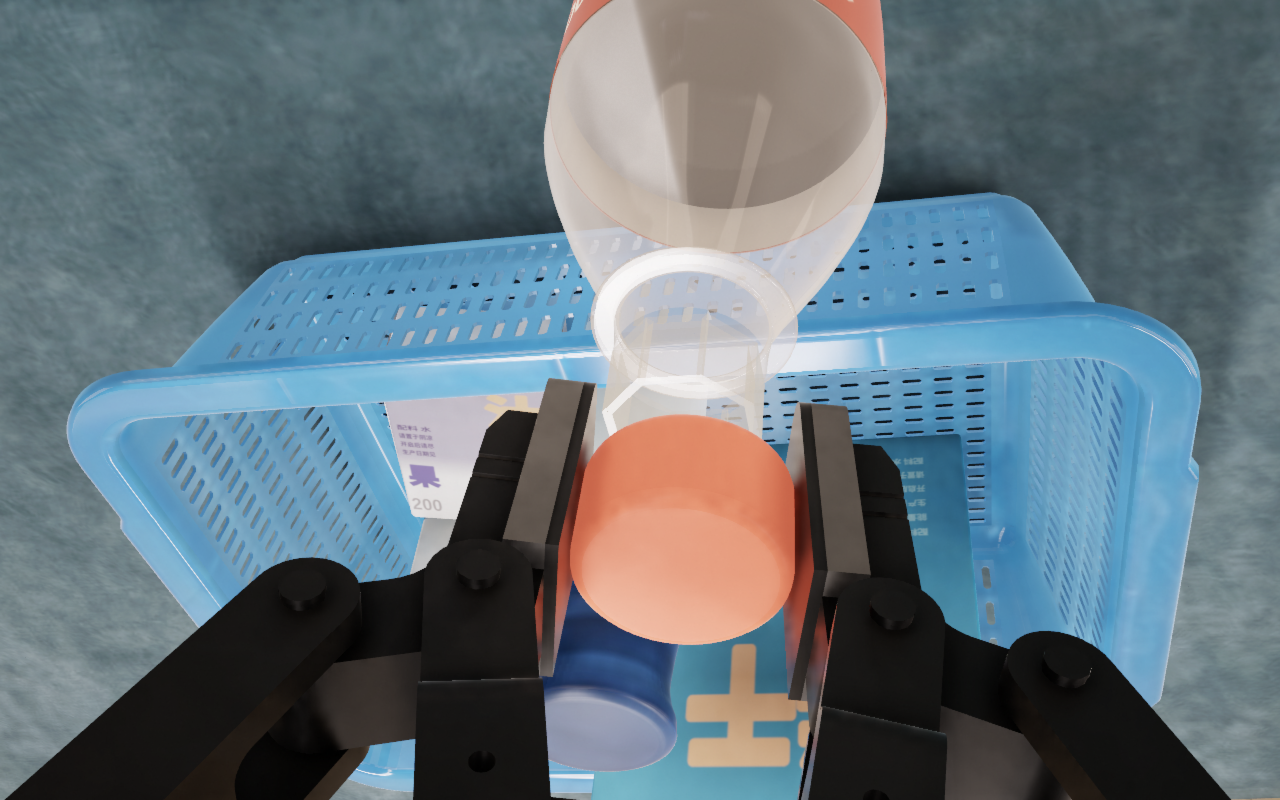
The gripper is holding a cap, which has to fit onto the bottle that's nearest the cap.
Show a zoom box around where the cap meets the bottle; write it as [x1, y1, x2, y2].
[500, 240, 900, 640]
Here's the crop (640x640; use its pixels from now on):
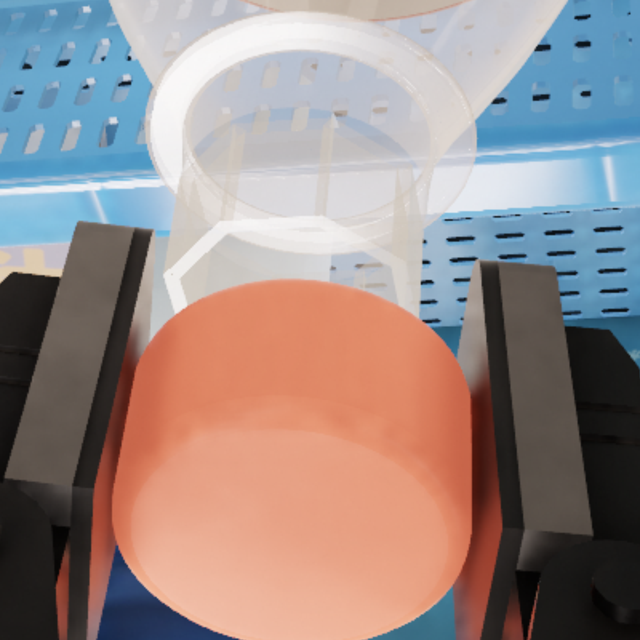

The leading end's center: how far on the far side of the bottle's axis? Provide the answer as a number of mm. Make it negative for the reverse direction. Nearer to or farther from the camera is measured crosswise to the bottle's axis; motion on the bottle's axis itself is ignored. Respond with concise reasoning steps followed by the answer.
Leading end at [301, 396], bottle at [291, 303]
Gap along the axis ≈ 13.4 mm
Pushed straight on, it lands at [312, 282]
Its miss has a component of 23.2 px toward the camera
Scale that way ≈ 7.21 px/mm
Offset = 23.2 / 7.21 = 3.2 mm
Answer: -3.2

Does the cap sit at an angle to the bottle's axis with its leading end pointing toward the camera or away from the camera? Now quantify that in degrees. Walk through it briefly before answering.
Leading end at [301, 396]
10 mm back along its center line: [294, 480]
If it were straight, that would be at [293, 489]
The difference has a component of 8.5 px toward the camera
At about 7.11 px/mm, that's 8.5 / 7.11 = 1.2 mm
Its rear end leans asin(1.2 / 10) = 7° that way, so its leading end points away from the camera
Answer: Away, 7 degrees

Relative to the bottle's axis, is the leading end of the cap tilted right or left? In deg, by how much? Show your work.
Leading end at [301, 396]
10 mm back along its center line: [294, 480]
If it were straight, that would be at [293, 489]
The difference has a component of 0.1 px left
At about 12.01 px/mm, that's 0.1 / 12.01 = 0.0 mm
Its rear end leans asin(0.0 / 10) = 0° that way
Answer: 0 degrees

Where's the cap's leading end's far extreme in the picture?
[290, 509]

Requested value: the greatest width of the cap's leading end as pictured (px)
336 px

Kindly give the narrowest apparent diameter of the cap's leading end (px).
239 px

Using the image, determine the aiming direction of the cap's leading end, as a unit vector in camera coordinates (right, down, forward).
[0.09, -0.65, 0.76]

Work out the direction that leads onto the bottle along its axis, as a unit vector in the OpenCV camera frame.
[0.10, -0.73, 0.67]
